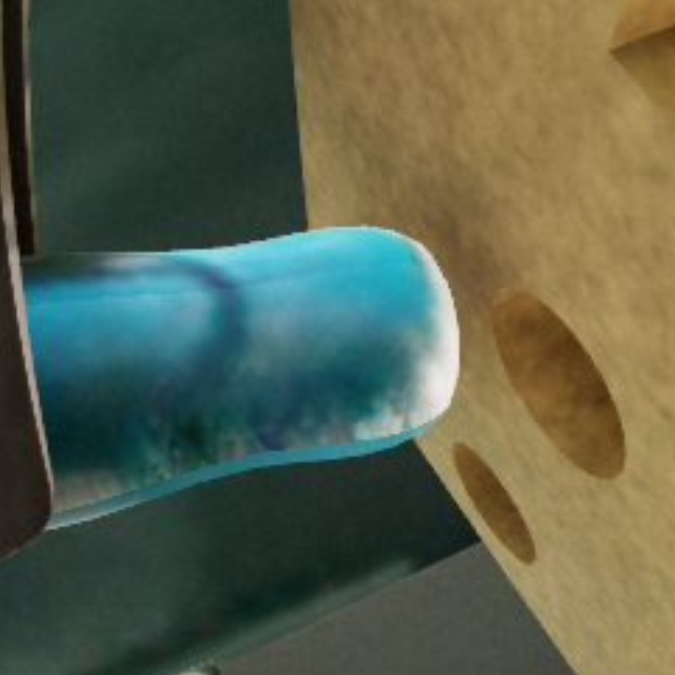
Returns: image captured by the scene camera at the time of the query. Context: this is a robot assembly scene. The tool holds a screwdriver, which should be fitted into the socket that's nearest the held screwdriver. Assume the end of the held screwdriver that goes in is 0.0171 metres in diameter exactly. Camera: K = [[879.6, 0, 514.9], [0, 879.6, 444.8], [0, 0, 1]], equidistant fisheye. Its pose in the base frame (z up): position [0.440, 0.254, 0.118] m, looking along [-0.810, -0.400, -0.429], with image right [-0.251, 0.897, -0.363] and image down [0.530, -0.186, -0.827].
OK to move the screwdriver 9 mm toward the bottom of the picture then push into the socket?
No. Swing the screwdriver's back end 19.5° toward the bottom of the picture and 8.6° away from the viewer, pivoting on its leading end. Then make that move, and slide it straight in.

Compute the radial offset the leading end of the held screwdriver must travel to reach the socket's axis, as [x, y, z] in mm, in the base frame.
[2.1, 2.2, -8.3]

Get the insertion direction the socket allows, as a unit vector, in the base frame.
[-0.71, 0.70, 0.00]

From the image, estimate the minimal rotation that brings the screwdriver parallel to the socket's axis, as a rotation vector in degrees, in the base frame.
[15, 15, -1]

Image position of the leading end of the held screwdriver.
[432, 329]

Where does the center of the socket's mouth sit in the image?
[554, 386]

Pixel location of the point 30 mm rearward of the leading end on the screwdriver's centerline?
[40, 391]

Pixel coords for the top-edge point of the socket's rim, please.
[499, 290]

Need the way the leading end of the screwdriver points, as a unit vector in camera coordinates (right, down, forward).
[0.88, -0.18, 0.44]

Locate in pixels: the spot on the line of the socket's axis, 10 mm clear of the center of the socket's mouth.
[452, 449]

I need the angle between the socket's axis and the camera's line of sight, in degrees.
68.5°

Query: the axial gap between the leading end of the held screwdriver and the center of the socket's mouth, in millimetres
6 mm

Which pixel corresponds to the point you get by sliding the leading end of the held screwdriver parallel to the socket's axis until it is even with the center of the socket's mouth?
[500, 291]

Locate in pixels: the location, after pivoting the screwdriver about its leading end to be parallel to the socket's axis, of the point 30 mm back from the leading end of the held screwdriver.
[95, 530]

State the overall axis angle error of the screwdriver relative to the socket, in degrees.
21.3°
